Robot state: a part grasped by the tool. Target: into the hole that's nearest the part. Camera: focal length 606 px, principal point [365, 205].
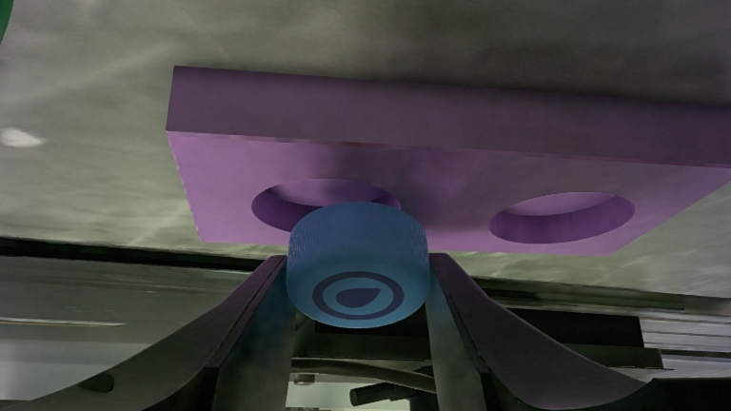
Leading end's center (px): [358, 246]
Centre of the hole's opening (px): [326, 210]
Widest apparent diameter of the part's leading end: 138 px
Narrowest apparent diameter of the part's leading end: 82 px
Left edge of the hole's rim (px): [251, 210]
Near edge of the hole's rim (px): [324, 178]
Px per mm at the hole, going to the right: 4.3
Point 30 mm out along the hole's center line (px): [324, 338]
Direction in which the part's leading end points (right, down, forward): [-0.01, -0.76, 0.64]
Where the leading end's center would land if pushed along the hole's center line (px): [358, 218]
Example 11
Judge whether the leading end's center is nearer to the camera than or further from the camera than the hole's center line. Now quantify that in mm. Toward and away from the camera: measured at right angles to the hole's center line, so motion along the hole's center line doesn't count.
Further, 5 mm
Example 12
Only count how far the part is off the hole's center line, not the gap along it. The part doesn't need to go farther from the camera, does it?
No, it doesn't.
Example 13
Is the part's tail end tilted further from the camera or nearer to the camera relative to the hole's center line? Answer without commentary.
Nearer
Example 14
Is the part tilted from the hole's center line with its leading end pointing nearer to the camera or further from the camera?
Further
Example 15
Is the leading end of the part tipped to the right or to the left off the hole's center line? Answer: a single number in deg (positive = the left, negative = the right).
-1
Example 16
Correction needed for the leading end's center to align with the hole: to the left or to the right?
Left
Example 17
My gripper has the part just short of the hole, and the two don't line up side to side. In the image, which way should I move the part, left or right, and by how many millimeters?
Left, 8 mm
